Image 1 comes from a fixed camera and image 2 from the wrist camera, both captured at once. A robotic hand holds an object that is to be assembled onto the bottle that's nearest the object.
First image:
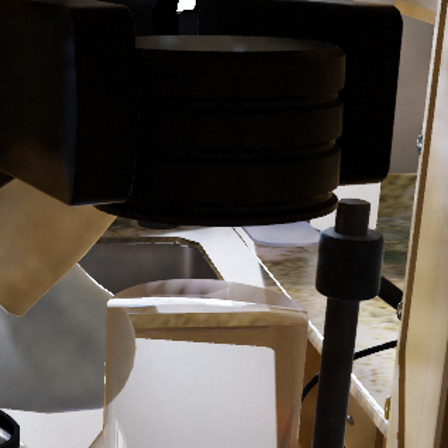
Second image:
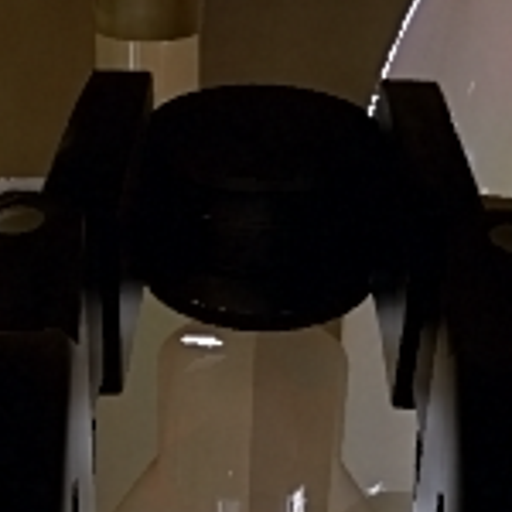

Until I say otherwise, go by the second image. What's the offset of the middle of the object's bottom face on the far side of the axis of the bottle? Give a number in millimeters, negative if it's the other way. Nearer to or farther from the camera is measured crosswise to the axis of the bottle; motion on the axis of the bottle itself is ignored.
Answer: 0

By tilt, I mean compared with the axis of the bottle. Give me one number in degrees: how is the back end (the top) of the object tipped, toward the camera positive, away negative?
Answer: +4°
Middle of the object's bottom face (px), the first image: [212, 202]
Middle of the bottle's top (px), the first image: [207, 310]
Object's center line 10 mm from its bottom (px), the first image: [214, 119]
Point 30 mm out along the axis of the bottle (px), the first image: [222, 66]
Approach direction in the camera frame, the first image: [-0.04, 0.94, 0.33]
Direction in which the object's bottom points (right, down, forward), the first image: [-0.01, 0.96, 0.27]
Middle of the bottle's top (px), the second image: [253, 358]
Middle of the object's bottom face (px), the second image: [258, 265]
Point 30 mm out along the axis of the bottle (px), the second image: [261, 143]
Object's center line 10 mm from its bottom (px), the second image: [261, 194]
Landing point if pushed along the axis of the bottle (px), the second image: [254, 358]
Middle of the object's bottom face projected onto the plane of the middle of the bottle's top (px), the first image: [206, 310]
